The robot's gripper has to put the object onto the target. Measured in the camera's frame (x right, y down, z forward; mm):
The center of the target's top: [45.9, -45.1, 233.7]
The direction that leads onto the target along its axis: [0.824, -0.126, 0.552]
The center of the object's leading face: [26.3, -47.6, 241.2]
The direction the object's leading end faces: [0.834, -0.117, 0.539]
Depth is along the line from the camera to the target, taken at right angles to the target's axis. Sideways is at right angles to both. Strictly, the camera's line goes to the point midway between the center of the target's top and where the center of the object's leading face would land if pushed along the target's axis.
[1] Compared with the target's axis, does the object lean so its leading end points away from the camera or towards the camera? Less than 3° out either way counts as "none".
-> none
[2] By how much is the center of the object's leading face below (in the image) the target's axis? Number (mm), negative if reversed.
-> -2
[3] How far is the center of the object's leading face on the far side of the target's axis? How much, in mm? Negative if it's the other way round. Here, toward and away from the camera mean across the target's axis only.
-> 18
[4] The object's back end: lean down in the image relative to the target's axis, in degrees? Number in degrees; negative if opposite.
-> 0
